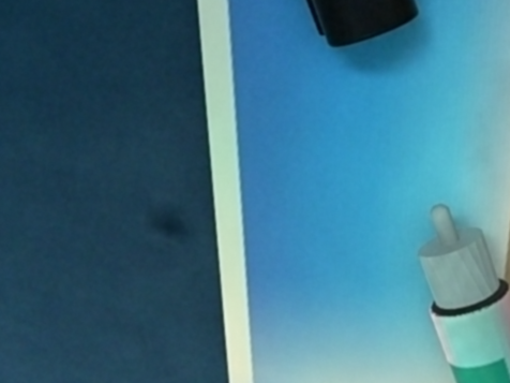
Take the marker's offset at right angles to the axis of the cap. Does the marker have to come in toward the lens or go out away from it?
out

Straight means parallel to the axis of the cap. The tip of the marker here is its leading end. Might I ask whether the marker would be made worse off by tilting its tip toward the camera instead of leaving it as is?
No
